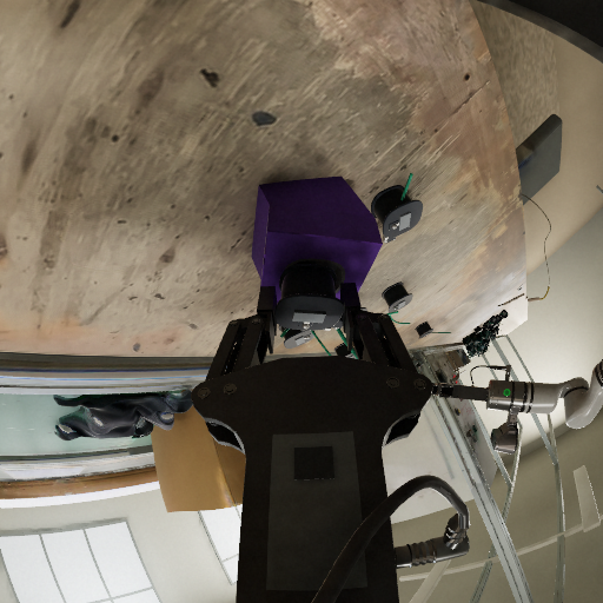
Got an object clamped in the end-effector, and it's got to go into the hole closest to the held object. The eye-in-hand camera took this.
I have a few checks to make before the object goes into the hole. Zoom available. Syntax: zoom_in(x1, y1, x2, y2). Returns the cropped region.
zoom_in(200, 240, 360, 400)
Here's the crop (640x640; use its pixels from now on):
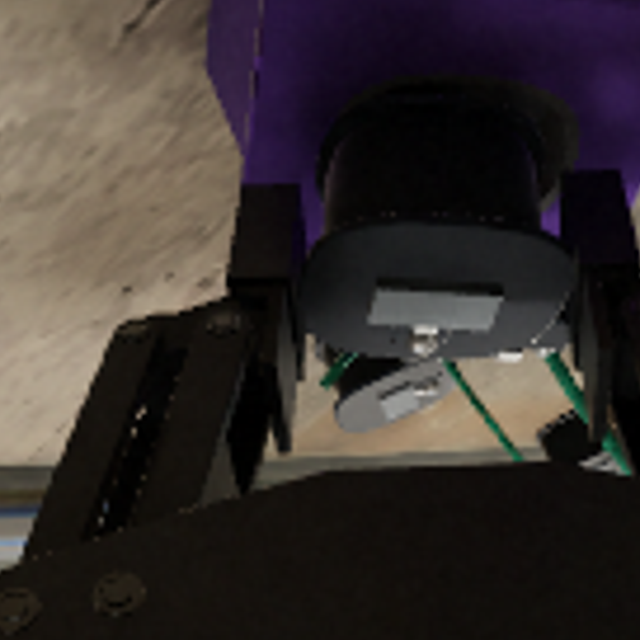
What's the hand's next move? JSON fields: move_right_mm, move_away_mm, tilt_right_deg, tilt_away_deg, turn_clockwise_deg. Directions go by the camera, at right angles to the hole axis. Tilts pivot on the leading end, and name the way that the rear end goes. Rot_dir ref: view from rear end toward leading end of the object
{"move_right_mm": 3.2, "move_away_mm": 2.0, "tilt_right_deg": 0, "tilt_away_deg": -3, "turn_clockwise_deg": 0}
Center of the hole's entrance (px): (451,160)
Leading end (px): (429,164)
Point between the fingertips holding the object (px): (432,236)
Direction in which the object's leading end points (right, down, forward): [-0.02, -0.85, 0.53]
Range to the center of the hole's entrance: 17.4 cm
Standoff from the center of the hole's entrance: 2 mm
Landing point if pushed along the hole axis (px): (428,152)
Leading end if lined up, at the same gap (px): (452,172)
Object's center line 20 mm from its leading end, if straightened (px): (434,284)
